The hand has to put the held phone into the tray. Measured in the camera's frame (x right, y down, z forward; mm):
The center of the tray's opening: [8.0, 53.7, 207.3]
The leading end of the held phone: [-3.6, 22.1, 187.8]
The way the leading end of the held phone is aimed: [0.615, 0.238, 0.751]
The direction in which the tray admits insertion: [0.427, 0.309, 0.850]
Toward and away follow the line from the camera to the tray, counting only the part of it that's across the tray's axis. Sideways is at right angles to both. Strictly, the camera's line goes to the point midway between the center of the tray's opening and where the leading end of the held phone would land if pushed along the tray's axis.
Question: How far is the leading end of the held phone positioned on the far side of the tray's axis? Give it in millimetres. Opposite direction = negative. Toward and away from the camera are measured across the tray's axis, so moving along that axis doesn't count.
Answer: 6
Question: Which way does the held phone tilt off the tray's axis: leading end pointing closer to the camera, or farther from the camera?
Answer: Closer
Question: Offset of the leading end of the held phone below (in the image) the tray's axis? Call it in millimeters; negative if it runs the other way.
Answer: -22
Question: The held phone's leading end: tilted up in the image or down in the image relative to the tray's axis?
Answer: Up
